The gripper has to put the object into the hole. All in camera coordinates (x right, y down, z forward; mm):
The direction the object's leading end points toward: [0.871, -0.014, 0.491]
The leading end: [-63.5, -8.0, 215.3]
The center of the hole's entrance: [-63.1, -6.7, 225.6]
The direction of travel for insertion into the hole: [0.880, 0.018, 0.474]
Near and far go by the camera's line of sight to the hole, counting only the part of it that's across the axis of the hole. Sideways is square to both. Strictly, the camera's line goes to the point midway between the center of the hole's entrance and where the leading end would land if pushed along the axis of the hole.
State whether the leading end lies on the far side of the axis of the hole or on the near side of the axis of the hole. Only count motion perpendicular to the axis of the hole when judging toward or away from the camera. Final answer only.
Near side
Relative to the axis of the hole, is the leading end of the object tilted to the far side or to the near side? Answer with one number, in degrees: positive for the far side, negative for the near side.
1
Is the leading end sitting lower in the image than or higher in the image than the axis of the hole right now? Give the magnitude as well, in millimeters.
Higher, 1.5 mm
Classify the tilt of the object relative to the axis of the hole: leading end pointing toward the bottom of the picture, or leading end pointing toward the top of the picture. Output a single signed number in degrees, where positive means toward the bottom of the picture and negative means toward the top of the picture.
-2
